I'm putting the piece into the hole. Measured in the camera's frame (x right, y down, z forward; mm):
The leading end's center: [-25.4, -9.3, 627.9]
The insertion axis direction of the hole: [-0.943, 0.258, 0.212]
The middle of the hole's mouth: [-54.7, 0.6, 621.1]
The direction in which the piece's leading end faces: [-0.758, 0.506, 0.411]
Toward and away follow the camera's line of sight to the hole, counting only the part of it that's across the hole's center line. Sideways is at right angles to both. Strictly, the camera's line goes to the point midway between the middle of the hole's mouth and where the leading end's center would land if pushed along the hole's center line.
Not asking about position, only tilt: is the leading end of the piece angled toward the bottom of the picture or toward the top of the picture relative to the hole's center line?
Down

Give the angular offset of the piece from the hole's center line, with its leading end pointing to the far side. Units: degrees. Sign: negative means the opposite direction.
13

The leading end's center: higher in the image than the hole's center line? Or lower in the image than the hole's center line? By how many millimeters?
Higher, 1.5 mm

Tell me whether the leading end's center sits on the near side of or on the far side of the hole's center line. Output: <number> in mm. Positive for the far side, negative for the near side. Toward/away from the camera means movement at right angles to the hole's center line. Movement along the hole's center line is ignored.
13.3
